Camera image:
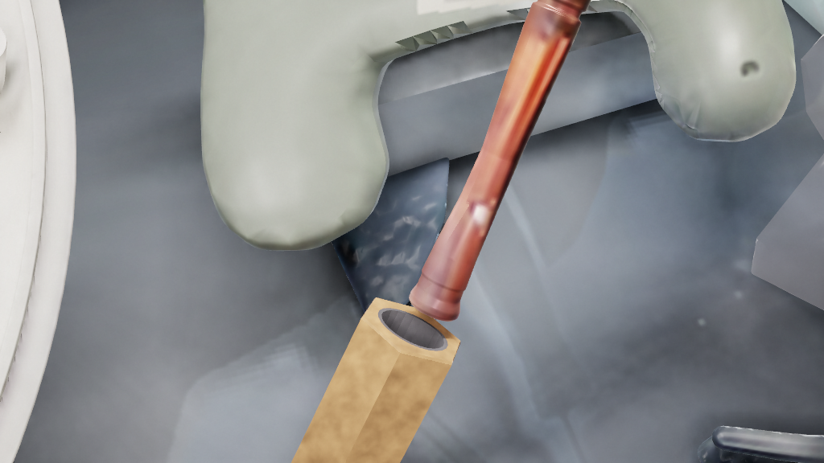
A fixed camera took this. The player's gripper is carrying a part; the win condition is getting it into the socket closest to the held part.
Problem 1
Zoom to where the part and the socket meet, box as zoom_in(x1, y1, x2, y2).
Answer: zoom_in(310, 150, 580, 420)
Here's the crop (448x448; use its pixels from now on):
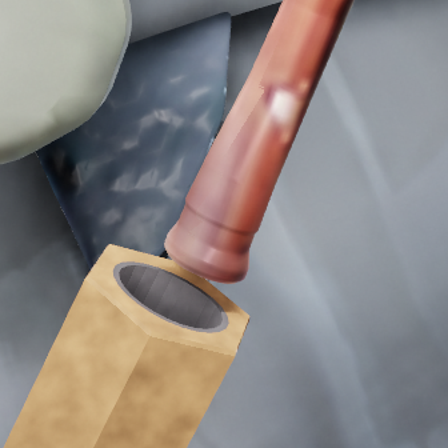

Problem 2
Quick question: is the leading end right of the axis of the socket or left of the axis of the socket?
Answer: right

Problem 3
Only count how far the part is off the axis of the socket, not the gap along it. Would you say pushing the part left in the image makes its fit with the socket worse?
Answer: No

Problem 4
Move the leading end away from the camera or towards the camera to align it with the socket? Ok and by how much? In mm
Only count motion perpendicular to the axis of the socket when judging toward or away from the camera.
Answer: towards, 4.4 mm

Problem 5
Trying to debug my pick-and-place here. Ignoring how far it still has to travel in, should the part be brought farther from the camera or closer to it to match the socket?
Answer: Closer

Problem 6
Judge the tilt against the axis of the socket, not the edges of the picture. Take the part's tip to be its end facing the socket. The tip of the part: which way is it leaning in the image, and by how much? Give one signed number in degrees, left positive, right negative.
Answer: -4°

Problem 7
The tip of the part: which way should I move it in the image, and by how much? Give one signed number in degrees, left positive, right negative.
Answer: 4°
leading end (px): [201, 268]
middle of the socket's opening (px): [171, 296]
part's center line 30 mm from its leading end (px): [285, 65]
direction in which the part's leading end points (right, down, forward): [-0.35, 0.88, 0.32]
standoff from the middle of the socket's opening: 3.6 mm
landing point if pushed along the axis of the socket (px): [190, 290]
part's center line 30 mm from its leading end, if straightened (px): [300, 72]
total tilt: 4°
